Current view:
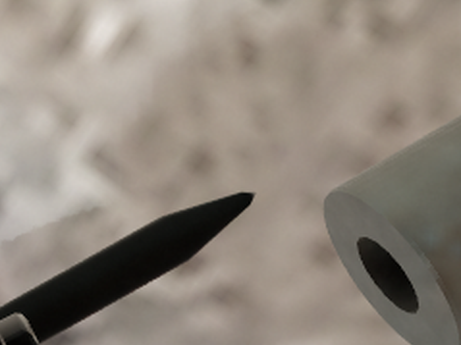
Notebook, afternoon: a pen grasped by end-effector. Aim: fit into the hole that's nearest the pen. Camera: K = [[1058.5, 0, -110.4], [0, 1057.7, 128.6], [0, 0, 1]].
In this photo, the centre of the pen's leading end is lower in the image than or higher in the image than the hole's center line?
higher
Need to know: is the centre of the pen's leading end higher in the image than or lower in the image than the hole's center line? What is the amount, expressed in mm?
19 mm higher
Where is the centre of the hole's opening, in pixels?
[387, 275]
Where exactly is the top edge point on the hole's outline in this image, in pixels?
[360, 237]
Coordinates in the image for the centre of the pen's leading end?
[256, 192]
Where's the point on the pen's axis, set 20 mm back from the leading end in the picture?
[138, 258]
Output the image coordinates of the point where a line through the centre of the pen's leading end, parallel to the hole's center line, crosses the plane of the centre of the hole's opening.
[302, 165]
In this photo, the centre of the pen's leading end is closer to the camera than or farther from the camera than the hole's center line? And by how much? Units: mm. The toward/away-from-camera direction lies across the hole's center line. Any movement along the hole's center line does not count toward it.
2 mm farther
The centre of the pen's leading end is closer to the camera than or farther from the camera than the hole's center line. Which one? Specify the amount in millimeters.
2 mm farther
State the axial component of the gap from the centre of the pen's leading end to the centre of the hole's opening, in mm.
8
